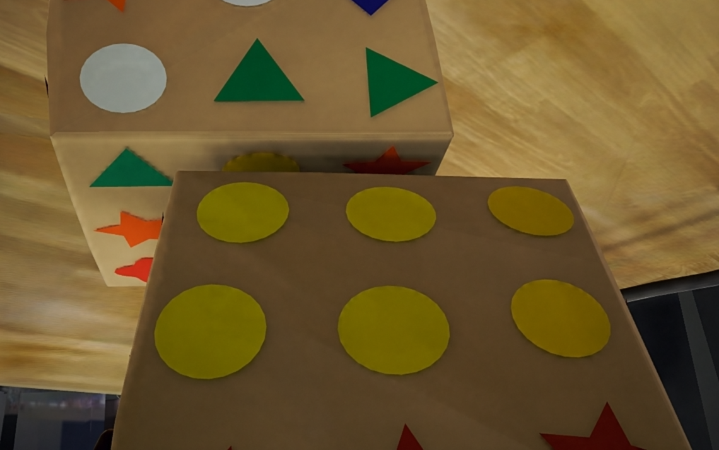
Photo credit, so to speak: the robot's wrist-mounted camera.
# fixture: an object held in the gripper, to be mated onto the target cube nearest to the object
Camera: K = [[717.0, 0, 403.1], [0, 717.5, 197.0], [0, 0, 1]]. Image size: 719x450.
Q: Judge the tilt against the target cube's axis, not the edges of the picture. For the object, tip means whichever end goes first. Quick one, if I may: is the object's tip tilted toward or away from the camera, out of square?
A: Away

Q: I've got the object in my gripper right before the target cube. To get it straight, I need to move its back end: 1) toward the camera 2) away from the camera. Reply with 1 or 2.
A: 2

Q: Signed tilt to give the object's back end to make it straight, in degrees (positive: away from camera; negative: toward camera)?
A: +21°

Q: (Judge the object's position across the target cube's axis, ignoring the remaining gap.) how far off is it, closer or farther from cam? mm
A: closer, 2.3 mm

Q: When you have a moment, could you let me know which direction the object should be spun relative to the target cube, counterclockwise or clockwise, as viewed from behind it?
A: Clockwise

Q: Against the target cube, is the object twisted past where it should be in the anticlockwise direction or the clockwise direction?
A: anticlockwise

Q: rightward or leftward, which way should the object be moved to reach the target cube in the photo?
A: leftward

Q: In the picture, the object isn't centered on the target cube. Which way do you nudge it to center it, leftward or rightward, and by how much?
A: Leftward, 16.8 mm

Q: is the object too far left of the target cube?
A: no
